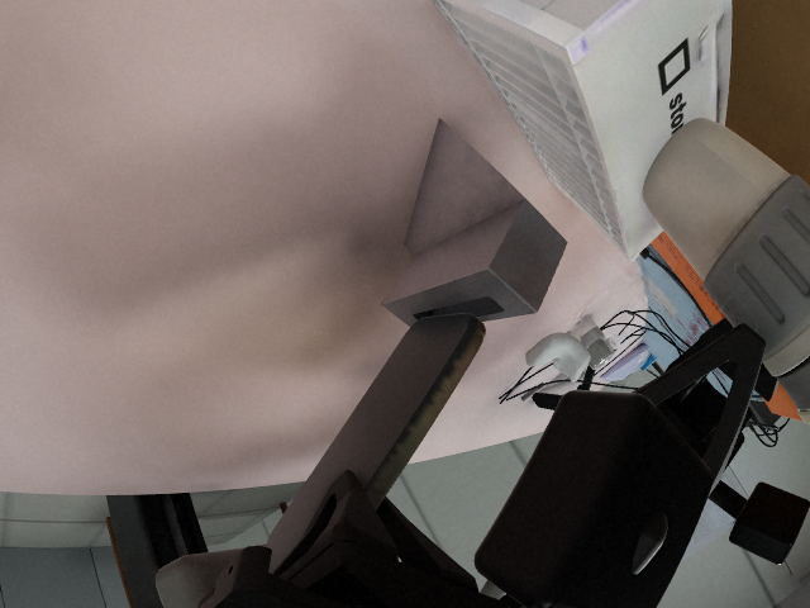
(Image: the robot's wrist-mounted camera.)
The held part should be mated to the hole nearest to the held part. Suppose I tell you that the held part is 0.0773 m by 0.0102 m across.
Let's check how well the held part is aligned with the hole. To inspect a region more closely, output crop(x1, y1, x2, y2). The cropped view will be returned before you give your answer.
crop(300, 220, 590, 510)
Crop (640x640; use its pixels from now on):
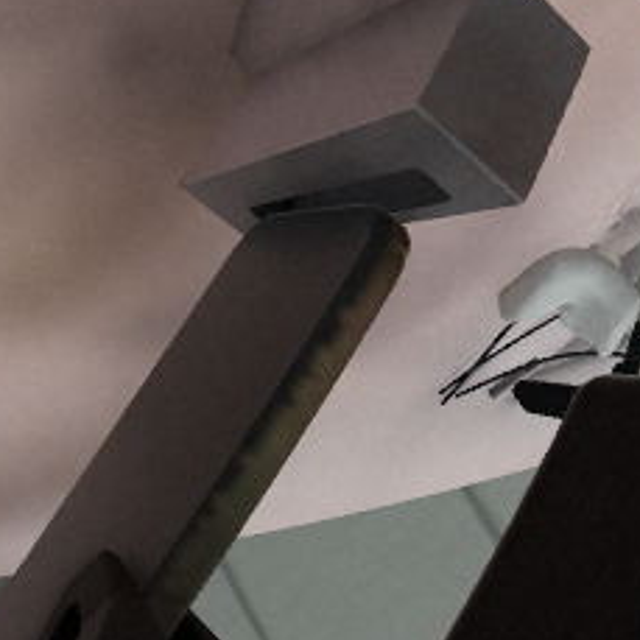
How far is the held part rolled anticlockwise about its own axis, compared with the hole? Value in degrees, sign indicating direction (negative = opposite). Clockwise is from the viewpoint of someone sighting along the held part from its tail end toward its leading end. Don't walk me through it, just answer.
2
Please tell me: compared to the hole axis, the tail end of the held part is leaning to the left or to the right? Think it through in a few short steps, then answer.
Leading end at (331, 217)
50 mm back along its center line: (217, 395)
If it were straight, that would be at (226, 399)
The difference has a component of 9.6 px to the left
At about 4.47 px/mm, that's 9.6 / 4.47 = 2.1 mm
Its tail end leans asin(2.1 / 50) = 2° that way, so its leading end points to the right
Answer: left
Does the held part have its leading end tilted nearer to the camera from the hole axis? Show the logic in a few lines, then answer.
If it were straight, the held part would be seen about 68° from end-on
It's seen about 73° from end-on
Its tail end leans 73 - 68 = 5° further from the camera, so its leading end points nearer to the camera
Answer: yes
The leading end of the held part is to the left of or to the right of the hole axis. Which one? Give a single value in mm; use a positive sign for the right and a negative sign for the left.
0.5
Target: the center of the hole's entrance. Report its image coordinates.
(336, 205)
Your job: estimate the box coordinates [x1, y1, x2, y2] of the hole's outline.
[246, 166, 456, 232]
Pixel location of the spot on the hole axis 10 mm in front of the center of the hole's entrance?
(316, 239)
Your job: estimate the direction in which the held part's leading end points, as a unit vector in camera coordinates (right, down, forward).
[0.54, -0.80, 0.27]
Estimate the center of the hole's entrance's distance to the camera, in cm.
22.0 cm
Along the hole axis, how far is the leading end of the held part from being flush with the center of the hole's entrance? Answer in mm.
3.1 mm
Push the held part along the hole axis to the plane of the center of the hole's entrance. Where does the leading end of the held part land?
(337, 207)
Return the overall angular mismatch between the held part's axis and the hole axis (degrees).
5
